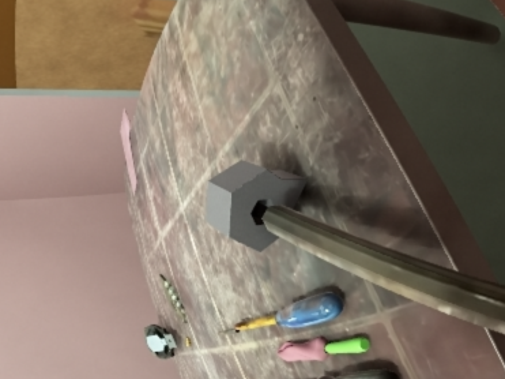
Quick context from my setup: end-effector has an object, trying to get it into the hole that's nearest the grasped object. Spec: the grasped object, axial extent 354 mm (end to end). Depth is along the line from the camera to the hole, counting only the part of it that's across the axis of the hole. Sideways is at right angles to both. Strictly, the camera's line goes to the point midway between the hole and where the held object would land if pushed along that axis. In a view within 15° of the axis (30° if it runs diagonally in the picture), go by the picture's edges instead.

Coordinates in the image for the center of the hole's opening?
(263, 212)
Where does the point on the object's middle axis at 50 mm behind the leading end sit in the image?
(318, 238)
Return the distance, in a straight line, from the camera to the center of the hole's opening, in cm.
29.6 cm
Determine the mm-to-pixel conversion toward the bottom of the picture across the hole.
1.3
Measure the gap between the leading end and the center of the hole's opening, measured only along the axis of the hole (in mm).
10.4 mm
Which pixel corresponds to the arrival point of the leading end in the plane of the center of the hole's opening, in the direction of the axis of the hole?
(265, 212)
